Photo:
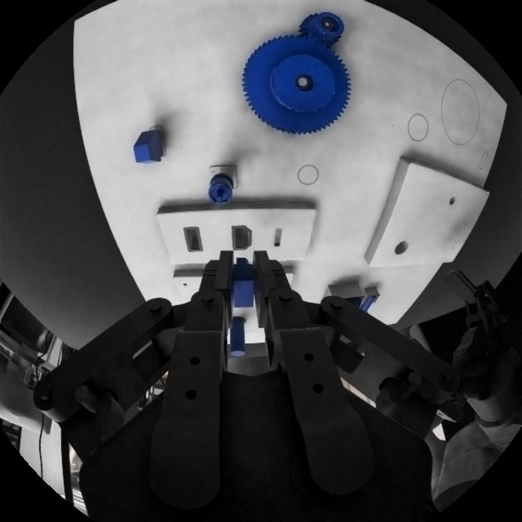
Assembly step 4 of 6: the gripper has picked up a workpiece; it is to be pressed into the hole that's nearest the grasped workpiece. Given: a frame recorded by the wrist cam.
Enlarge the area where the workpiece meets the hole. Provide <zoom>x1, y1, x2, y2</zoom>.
<zoom>170, 180, 310, 320</zoom>
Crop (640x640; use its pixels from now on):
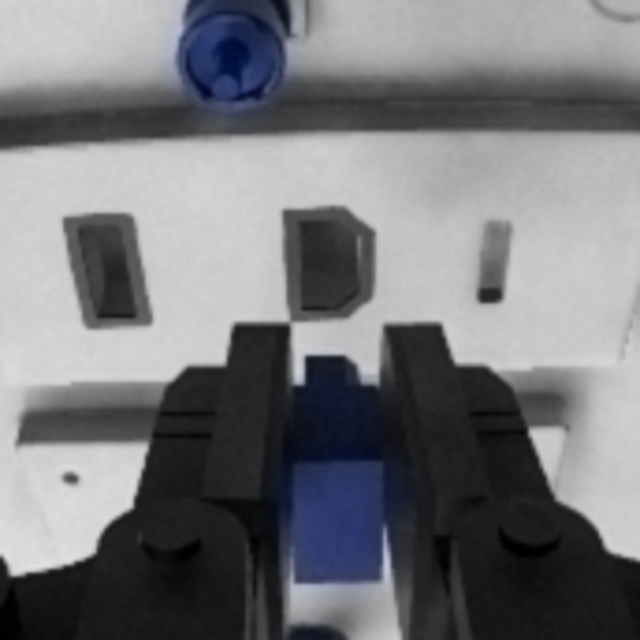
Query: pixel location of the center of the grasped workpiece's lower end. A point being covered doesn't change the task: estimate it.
[330, 402]
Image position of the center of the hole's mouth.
[330, 267]
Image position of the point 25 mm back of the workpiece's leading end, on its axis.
[337, 522]
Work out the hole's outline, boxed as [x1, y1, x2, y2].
[300, 221, 358, 310]
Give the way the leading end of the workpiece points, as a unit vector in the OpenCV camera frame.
[-0.10, -0.57, 0.81]
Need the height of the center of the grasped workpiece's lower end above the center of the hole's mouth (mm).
27.5 mm
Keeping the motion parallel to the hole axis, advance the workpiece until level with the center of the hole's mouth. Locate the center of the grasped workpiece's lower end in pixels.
[327, 285]
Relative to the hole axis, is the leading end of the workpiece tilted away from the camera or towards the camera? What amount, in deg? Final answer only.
away, 8 deg
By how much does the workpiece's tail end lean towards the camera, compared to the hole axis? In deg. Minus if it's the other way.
+8
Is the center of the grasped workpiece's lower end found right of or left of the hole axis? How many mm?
left, 0.6 mm
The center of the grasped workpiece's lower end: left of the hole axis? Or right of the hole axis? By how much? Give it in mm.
left, 0.6 mm
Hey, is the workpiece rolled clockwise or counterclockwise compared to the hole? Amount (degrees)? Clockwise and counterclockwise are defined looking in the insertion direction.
clockwise, 2 deg
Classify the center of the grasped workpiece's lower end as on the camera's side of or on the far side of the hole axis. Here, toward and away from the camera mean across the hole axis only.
far side
